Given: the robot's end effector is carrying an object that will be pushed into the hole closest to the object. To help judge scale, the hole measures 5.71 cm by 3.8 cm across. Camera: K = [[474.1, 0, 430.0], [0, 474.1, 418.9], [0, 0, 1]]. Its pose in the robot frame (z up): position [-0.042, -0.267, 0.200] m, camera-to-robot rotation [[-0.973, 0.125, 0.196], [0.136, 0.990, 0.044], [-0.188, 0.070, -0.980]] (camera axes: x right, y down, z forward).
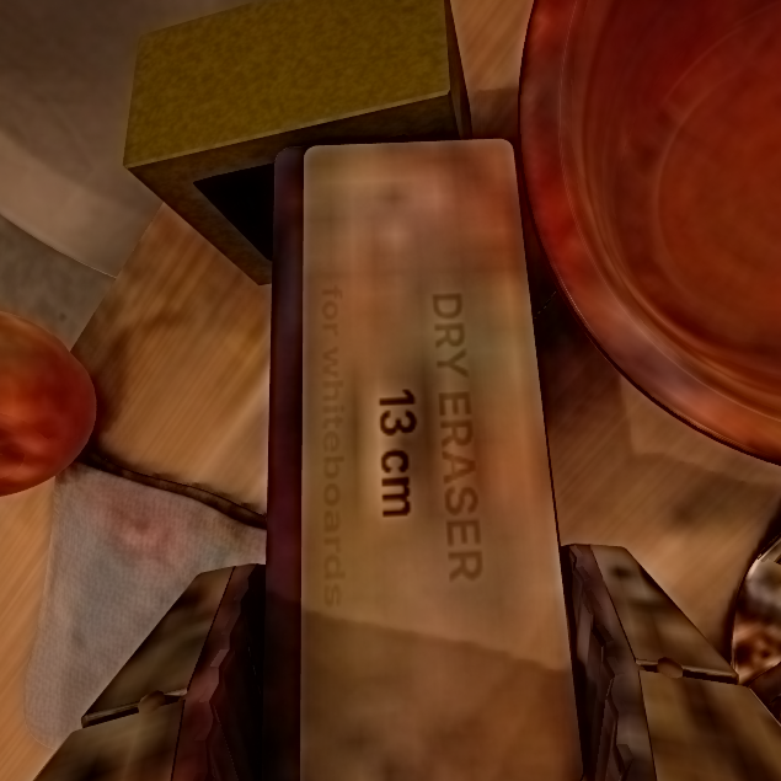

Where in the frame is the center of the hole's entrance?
(326, 209)

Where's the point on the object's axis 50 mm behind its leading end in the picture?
(407, 377)

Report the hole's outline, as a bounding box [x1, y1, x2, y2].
[190, 133, 439, 262]

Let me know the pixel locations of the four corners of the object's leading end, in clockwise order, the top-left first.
(277, 143), (510, 134), (490, 229), (313, 236)

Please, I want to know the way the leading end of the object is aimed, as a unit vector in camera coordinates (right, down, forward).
[-0.05, -0.97, 0.22]

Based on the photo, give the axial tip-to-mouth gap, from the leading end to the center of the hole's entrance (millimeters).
4 mm

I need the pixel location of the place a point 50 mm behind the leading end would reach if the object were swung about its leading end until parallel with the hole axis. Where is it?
(405, 376)

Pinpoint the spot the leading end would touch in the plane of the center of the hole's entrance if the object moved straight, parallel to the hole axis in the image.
(398, 179)

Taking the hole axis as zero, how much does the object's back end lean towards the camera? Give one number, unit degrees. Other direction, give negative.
-1

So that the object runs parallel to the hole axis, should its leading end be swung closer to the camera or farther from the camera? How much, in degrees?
farther, 1 degree

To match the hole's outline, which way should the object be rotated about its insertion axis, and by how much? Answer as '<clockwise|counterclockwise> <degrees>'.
counterclockwise 13

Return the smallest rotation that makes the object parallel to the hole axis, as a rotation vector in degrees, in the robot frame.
[1, 0, 0]

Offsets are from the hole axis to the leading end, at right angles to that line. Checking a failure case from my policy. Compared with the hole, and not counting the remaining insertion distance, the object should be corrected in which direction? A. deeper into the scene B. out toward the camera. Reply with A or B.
A

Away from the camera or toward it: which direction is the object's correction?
Away from the camera.

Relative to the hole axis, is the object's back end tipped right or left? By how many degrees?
right, 1 degree

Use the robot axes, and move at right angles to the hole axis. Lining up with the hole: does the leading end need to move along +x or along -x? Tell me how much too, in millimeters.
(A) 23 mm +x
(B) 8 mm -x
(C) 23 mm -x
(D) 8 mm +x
A

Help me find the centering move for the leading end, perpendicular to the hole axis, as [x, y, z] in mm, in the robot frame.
[22.6, 0.9, -5.3]

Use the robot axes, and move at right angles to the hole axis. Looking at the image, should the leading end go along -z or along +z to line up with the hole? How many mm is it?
-z, 5 mm
